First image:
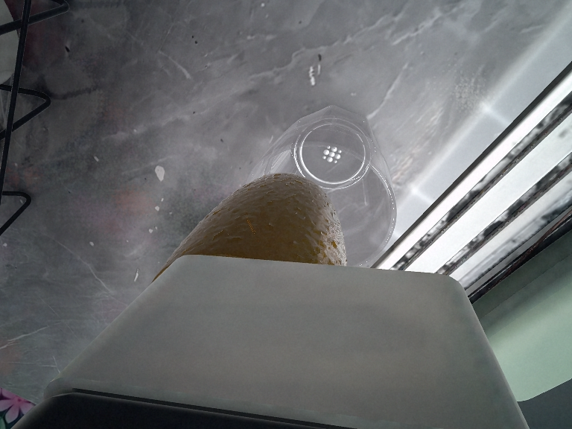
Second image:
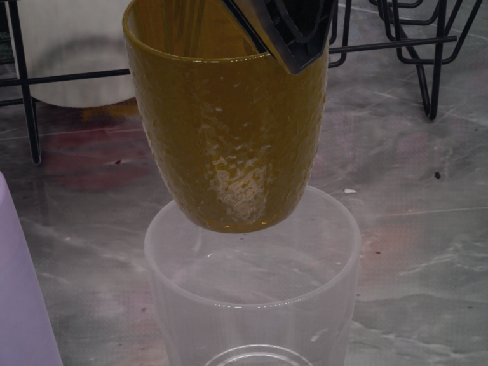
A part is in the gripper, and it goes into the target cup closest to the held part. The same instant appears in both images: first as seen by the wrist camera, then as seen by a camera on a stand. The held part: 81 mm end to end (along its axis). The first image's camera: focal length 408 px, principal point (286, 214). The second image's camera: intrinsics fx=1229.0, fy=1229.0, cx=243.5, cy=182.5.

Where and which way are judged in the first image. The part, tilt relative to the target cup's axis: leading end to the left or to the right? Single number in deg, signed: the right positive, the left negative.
1

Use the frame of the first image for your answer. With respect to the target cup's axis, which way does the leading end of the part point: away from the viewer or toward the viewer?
Toward

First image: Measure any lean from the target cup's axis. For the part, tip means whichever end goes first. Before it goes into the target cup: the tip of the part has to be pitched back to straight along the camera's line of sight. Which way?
Away from the lens

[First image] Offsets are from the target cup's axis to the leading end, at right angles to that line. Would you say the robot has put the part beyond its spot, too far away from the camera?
No

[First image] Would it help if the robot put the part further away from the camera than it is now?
Yes

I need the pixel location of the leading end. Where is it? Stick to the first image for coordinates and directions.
(288, 213)

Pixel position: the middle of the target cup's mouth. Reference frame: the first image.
(316, 214)

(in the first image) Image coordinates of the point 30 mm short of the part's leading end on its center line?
(274, 248)

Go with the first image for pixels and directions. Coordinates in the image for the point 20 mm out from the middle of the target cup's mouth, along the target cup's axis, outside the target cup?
(310, 235)

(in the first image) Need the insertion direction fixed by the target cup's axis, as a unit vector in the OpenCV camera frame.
[0.20, -0.52, 0.83]

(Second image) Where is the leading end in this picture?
(239, 197)

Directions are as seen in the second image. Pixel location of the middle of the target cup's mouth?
(252, 237)

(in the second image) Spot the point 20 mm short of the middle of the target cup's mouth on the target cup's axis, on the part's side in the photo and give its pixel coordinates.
(250, 194)

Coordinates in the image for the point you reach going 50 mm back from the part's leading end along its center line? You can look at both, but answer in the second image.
(231, 86)

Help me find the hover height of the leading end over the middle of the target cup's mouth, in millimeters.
9.3 mm

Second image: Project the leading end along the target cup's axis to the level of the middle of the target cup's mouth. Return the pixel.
(240, 216)

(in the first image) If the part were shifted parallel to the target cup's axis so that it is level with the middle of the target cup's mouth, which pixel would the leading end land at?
(291, 204)
